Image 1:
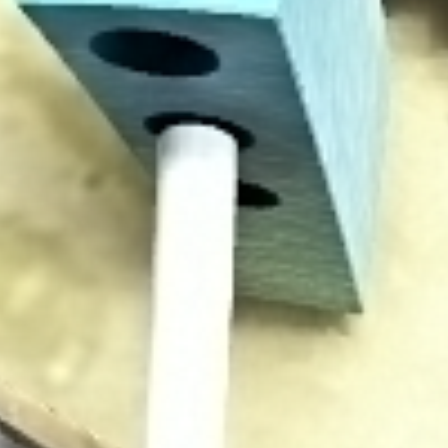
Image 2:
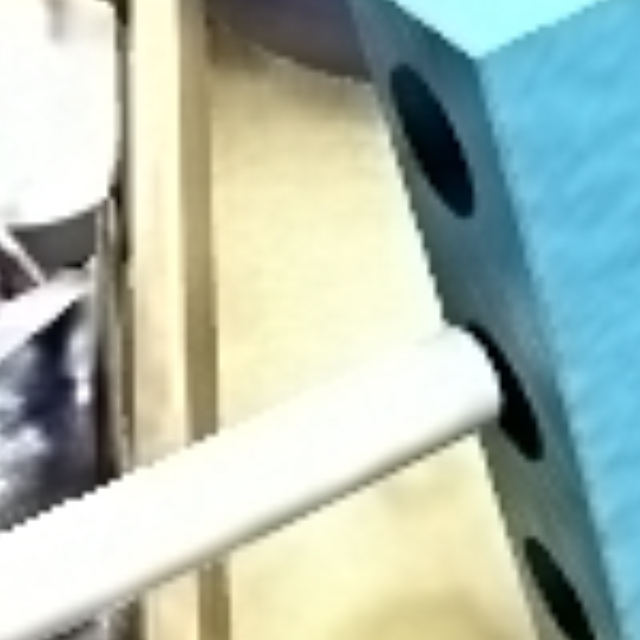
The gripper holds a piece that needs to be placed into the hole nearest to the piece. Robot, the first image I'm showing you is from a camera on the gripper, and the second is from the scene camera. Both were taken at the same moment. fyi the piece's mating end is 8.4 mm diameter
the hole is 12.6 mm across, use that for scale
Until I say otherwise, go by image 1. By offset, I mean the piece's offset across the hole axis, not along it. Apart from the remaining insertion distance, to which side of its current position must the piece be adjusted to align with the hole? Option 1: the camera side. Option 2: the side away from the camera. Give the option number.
2

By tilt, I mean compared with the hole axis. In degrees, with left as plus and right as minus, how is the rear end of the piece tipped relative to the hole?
-4.1°

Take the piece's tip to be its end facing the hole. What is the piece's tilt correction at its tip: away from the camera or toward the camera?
The tip needs 5.5° toward the camera.

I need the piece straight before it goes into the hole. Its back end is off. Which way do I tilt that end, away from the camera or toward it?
Away from the camera.
